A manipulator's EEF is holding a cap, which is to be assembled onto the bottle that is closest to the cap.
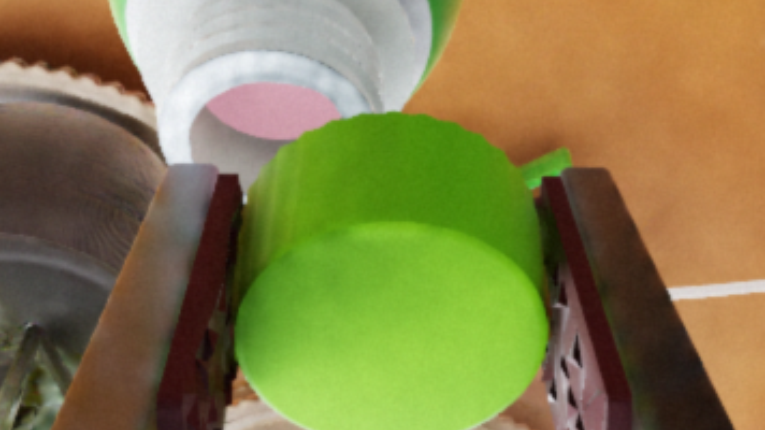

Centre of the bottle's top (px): (269, 139)
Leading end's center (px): (389, 235)
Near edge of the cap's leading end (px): (401, 110)
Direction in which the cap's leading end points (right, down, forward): [-0.05, -0.61, 0.79]
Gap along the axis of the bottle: 16 mm
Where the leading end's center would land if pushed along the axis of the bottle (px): (388, 140)
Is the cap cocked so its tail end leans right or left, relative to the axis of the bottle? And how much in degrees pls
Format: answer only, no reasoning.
0.1° left
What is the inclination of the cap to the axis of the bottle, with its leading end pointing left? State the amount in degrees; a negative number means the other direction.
-0.1
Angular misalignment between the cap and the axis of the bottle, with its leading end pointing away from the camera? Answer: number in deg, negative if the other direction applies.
4.8
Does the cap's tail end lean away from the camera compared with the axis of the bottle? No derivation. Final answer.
No
